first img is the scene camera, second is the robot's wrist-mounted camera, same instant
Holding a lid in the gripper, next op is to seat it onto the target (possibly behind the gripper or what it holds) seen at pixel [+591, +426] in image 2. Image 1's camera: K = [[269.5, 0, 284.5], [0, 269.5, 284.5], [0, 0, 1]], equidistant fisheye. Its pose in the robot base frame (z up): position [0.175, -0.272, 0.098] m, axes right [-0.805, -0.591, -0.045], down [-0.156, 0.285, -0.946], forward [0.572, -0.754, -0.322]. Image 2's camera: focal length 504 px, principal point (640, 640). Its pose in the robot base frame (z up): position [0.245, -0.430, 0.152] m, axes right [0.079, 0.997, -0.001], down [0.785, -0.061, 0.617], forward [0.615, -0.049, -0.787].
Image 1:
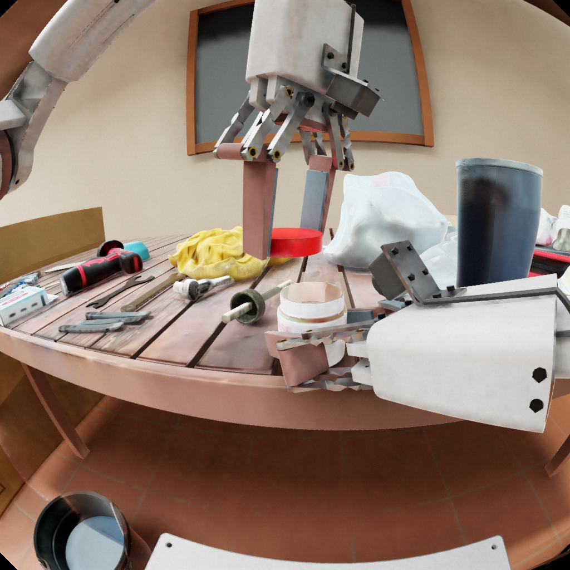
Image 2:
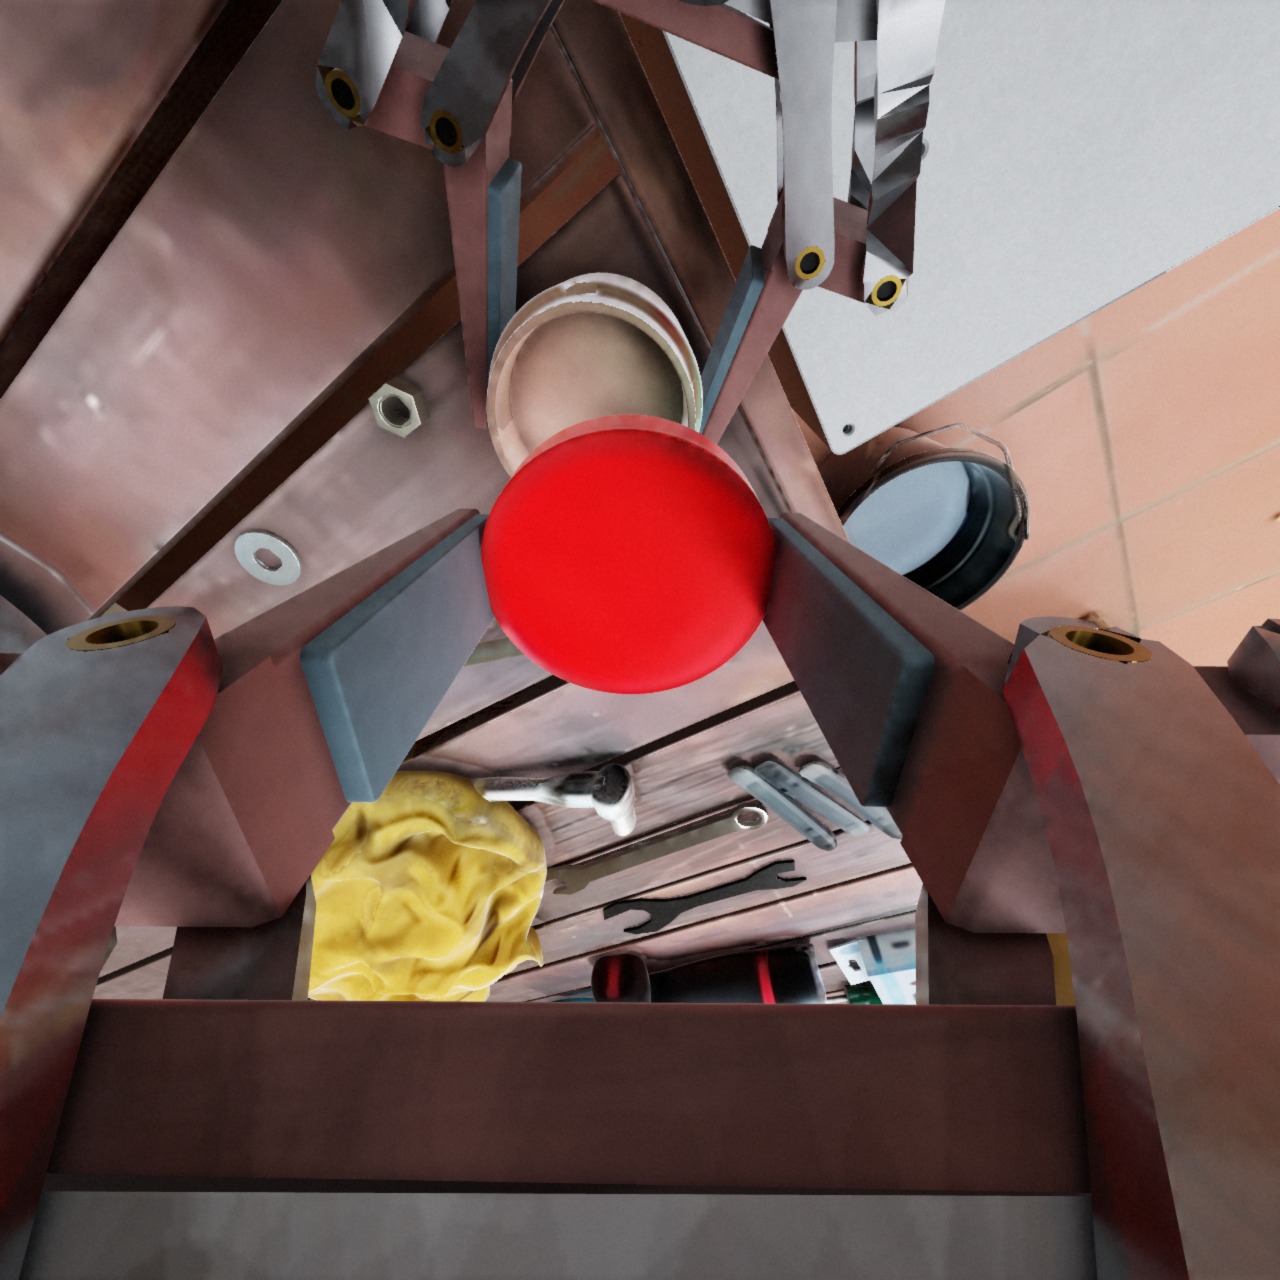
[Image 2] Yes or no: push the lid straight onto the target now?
No. Tilt the lid's back end 3 degrees away from the camera, pivoting on its leading end. Move the lid 12 mm left and 15 mm towards the camera. Then push it straight on.
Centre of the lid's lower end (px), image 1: (286, 248)
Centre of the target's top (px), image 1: (311, 291)
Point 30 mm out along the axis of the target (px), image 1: (311, 254)
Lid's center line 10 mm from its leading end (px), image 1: (286, 235)
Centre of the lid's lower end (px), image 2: (629, 556)
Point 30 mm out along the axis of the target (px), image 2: (580, 469)
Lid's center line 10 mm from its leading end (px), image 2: (628, 578)
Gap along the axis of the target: 35 mm
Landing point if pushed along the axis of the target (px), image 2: (632, 492)
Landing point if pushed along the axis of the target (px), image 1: (288, 290)
